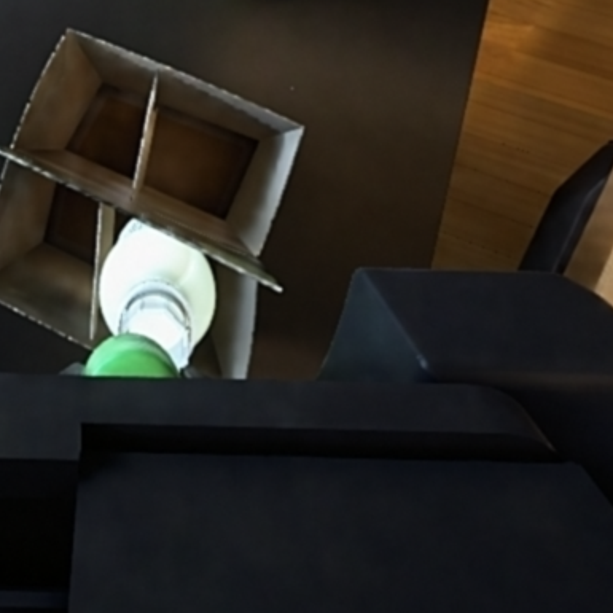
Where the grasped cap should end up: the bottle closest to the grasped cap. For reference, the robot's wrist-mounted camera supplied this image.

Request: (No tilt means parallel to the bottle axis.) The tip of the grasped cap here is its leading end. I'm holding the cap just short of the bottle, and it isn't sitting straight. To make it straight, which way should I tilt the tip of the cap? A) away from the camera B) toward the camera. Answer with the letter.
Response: B
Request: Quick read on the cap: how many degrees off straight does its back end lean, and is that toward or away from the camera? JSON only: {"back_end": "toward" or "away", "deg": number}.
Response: {"back_end": "toward", "deg": 6}
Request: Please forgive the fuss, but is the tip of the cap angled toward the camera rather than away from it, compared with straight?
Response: No
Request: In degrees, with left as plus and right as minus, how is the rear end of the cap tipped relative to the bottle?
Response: -5°
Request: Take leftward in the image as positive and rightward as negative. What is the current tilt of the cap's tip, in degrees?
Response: 5°
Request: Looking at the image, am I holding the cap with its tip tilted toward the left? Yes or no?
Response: Yes
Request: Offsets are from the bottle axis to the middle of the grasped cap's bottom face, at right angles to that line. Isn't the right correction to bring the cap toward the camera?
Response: Yes
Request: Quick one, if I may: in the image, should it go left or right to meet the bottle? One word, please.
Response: right
